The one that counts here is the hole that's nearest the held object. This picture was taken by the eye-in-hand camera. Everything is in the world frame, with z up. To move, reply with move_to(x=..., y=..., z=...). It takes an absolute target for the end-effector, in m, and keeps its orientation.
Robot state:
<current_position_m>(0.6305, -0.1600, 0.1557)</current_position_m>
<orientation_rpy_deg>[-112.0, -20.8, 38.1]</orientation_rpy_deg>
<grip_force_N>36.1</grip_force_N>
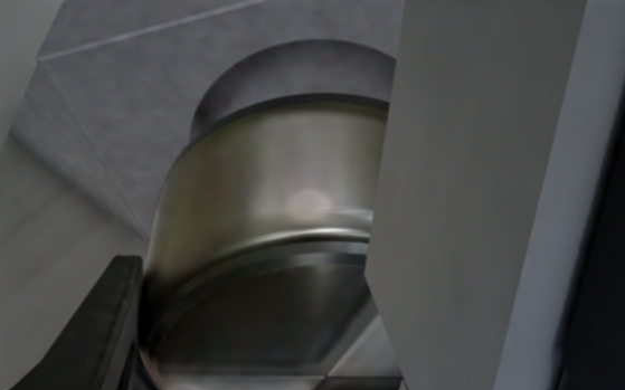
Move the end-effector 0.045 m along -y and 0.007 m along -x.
move_to(x=0.6235, y=-0.2050, z=0.1557)
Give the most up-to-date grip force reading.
36.1 N
